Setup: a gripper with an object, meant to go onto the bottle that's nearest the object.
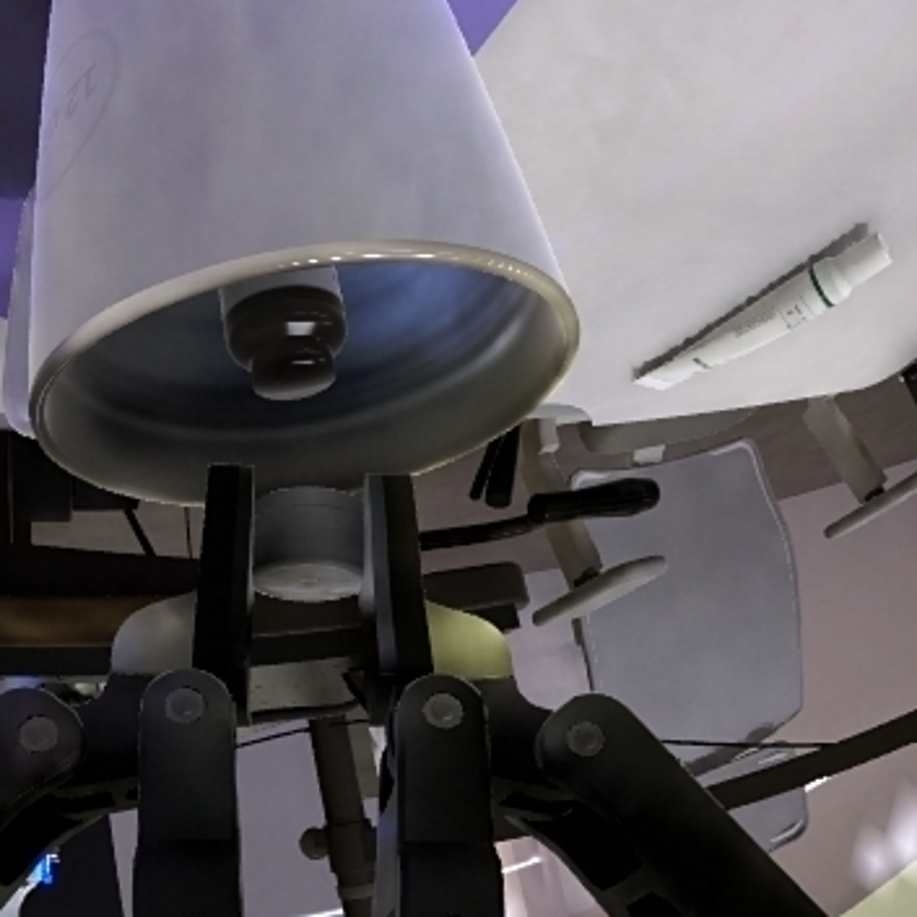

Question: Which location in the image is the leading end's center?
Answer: (309, 512)
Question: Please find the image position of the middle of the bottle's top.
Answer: (294, 381)
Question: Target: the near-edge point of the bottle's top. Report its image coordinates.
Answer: (291, 362)
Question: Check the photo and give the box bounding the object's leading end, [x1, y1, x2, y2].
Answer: [248, 486, 370, 536]
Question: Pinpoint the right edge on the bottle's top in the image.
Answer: (336, 374)
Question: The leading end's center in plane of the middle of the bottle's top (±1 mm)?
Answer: no
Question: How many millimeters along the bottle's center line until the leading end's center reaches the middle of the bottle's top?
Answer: 26.4 mm
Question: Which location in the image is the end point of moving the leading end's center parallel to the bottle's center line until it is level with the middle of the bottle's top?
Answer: (286, 381)
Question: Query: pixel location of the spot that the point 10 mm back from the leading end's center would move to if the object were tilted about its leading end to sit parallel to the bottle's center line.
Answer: (318, 566)
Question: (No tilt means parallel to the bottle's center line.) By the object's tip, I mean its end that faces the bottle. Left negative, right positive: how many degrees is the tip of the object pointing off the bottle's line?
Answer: 9°
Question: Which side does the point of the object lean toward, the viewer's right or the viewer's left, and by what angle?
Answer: The viewer's right, 9°
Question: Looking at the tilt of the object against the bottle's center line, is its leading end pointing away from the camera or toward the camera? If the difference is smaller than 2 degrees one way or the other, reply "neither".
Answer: away
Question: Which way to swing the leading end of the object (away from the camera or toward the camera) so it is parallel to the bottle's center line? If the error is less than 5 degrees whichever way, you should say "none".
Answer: toward
